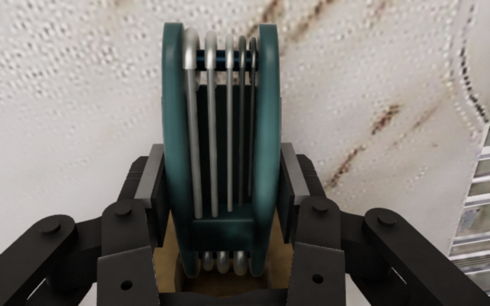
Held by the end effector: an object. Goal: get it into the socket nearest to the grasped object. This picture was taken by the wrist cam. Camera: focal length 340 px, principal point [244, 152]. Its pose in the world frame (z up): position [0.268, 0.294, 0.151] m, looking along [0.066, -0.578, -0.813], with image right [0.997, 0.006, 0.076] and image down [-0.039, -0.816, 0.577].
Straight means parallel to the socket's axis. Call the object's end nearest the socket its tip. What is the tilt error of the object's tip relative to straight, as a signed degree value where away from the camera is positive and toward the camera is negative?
-4°

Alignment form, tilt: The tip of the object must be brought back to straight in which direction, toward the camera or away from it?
The tip must be brought back 4° away from the camera.

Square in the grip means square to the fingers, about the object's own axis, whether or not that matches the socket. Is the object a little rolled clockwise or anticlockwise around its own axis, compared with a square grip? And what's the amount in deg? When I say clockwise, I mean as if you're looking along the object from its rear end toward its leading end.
clockwise, 1°

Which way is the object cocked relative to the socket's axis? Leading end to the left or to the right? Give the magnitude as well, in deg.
left, 1°

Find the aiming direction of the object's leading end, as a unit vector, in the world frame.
[-0.02, -1.00, 0.06]

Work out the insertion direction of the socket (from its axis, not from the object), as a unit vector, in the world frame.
[0.00, -1.00, 0.00]

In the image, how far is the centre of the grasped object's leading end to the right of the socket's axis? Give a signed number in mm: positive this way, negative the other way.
1

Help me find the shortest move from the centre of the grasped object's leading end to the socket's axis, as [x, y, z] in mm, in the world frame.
[-0.6, 0.0, -0.3]

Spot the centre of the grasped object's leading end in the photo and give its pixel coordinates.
[224, 267]

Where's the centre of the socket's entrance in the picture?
[223, 267]

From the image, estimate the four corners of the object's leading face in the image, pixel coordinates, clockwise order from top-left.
[189, 259], [259, 257], [261, 276], [187, 278]

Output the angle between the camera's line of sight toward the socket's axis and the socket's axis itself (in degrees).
36°

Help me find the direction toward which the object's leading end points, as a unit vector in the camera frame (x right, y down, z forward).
[-0.02, 0.85, 0.52]

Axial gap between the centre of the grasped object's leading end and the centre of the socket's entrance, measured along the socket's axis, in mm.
0 mm

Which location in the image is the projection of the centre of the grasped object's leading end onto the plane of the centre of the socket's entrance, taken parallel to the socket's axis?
[224, 268]
